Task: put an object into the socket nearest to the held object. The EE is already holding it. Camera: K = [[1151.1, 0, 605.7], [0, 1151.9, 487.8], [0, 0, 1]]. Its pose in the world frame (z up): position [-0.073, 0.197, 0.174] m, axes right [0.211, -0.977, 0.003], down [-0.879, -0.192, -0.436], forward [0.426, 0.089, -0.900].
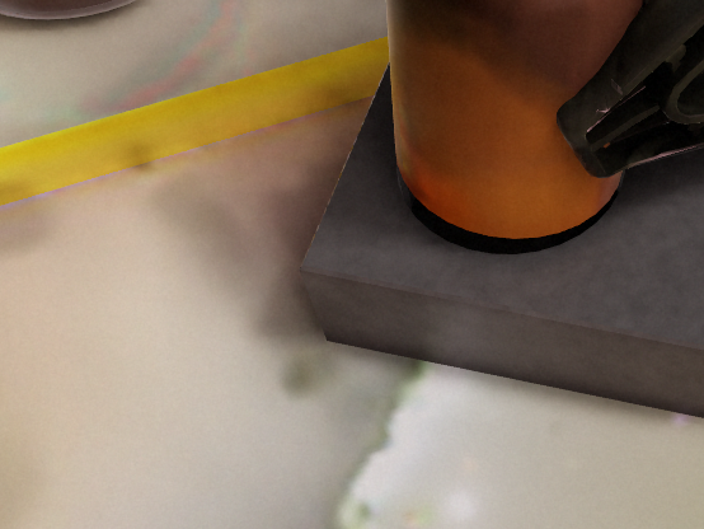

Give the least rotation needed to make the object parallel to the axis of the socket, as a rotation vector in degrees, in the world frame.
[-5, -4, 0]

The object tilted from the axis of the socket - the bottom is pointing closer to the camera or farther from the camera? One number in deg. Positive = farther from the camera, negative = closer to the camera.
-2

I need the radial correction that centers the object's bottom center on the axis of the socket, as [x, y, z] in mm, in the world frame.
[0.5, 0.3, 0.0]

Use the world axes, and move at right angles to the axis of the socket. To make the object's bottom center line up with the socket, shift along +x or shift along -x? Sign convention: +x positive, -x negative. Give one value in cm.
0.05

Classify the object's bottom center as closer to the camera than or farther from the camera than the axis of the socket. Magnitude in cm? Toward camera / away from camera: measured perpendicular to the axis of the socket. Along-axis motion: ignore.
0.06 cm closer

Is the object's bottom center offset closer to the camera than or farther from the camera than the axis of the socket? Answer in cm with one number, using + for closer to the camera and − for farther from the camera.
0.06

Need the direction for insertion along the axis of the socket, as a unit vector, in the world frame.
[0.00, 0.00, -1.00]

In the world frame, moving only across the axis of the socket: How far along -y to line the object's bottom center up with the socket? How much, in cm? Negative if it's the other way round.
-0.03
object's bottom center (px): [510, 150]
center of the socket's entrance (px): [511, 161]
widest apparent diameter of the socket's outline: 228 px
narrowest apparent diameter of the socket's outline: 176 px
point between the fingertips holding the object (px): [507, 63]
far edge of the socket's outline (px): [502, 76]
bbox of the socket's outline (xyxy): [397, 77, 624, 253]
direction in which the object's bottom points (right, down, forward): [-0.11, 0.48, 0.87]
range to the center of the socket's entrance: 18.2 cm
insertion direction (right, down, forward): [0.00, 0.44, 0.90]
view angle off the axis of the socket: 42°
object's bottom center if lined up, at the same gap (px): [509, 147]
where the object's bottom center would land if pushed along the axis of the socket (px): [512, 164]
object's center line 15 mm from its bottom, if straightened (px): [503, 74]
